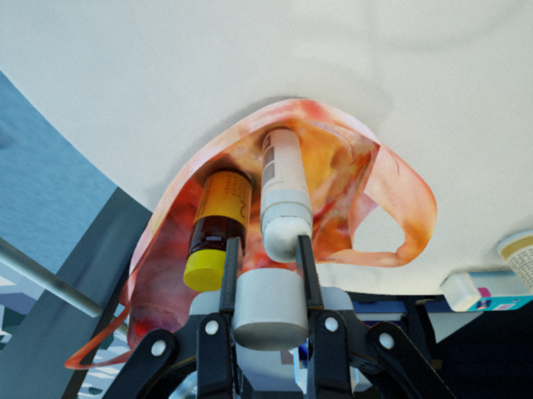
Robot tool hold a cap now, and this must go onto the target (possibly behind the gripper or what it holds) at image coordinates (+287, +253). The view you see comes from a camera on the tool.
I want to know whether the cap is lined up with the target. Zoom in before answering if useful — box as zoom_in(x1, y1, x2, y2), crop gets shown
zoom_in(200, 210, 340, 350)
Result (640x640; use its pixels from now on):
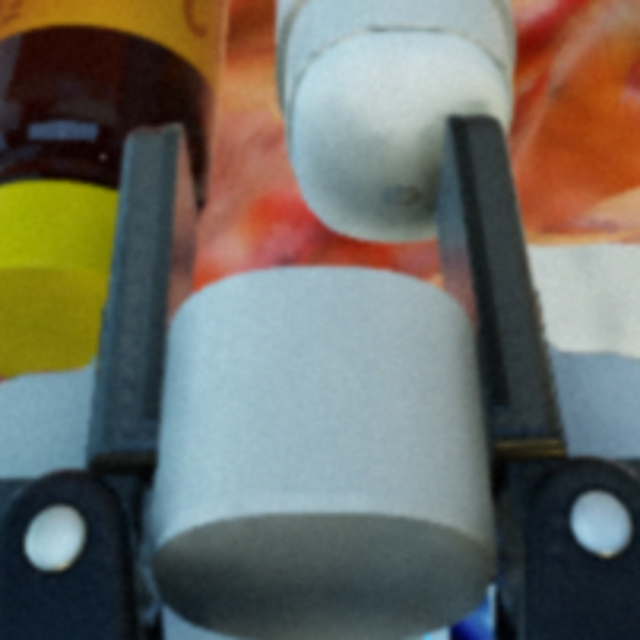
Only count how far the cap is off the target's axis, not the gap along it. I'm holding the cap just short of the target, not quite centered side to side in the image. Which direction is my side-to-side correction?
Rightward.
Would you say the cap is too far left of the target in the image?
Yes
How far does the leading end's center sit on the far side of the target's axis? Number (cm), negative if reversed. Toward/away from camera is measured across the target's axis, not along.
-0.26
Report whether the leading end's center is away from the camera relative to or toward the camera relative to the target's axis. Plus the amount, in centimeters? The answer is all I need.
Toward, 0.26 cm
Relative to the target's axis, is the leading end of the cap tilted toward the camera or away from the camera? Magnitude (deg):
Toward, 1°
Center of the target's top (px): (401, 199)
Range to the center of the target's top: 13.4 cm
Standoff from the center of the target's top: 2.21 cm
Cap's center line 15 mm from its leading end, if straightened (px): (320, 521)
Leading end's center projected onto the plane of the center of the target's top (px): (321, 188)
